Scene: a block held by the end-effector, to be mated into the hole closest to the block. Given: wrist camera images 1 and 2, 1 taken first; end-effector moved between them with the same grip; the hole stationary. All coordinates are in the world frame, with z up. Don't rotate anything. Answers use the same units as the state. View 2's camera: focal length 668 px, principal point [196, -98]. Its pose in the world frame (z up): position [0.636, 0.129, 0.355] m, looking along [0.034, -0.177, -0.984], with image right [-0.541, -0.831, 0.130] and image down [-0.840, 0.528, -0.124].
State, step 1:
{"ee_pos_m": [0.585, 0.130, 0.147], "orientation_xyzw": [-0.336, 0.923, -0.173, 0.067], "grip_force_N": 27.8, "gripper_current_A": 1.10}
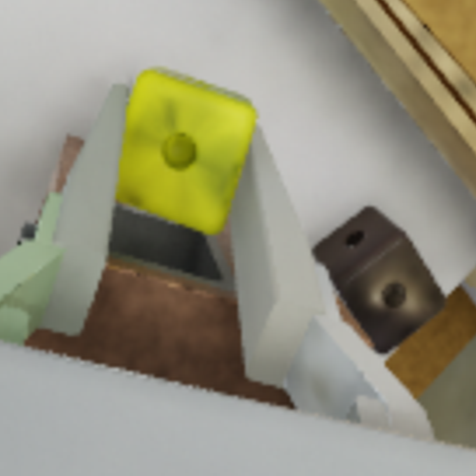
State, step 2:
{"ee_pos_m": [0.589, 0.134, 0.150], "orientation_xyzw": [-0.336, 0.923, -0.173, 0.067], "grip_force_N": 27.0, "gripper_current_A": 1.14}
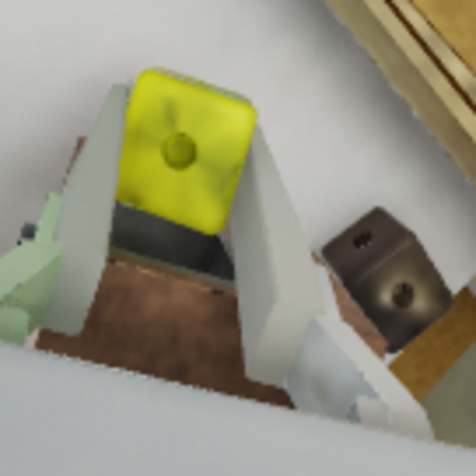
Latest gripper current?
1.14 A
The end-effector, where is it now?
[0.589, 0.134, 0.150]
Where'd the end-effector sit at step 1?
[0.585, 0.130, 0.147]
